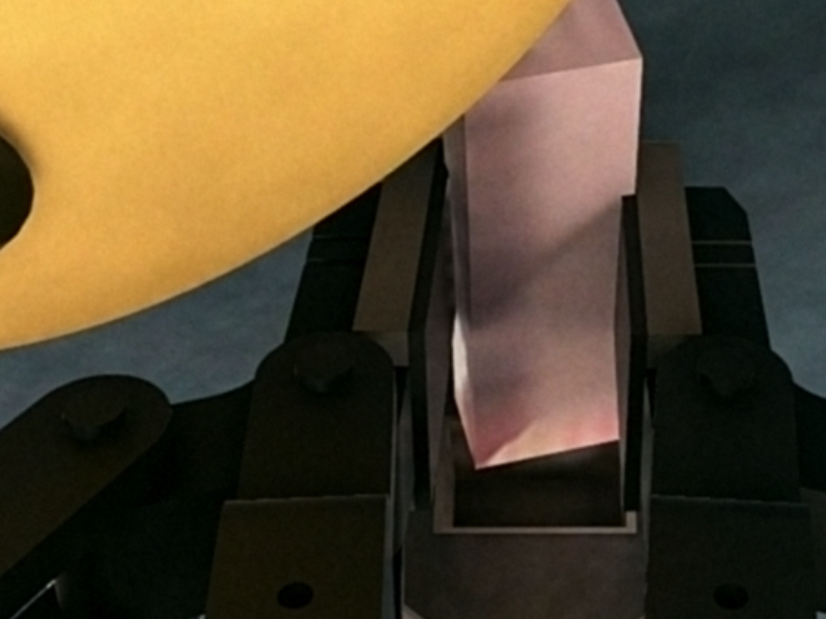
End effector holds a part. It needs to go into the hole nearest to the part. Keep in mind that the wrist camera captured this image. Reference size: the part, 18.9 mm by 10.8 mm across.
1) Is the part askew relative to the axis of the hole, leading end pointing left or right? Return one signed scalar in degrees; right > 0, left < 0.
-1
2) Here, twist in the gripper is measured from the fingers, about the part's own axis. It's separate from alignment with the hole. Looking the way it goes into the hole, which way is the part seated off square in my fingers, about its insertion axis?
Counterclockwise
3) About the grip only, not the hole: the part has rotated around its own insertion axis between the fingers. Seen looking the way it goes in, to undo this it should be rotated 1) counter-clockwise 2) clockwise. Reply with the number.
2
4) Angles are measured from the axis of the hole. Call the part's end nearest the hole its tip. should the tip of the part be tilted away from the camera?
yes
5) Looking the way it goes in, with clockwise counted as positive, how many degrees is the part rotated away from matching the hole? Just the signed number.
-16
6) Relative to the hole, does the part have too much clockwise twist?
No.
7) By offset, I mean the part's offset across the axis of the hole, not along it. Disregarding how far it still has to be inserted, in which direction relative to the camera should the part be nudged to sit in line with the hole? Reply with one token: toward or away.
toward
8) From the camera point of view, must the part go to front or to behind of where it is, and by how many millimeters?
To front, 6 mm
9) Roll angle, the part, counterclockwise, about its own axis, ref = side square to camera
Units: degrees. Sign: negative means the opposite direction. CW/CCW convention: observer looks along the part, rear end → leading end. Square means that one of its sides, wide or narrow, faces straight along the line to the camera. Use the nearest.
+16
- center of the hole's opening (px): (535, 473)
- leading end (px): (538, 420)
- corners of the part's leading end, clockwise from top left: (455, 402), (598, 369), (623, 438), (475, 474)
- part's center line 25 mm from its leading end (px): (540, 298)
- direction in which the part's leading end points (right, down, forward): [-0.05, 0.69, 0.72]
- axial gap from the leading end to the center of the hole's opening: 3 mm
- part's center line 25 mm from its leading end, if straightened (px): (535, 314)
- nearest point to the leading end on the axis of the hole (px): (535, 463)
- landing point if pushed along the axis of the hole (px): (539, 430)
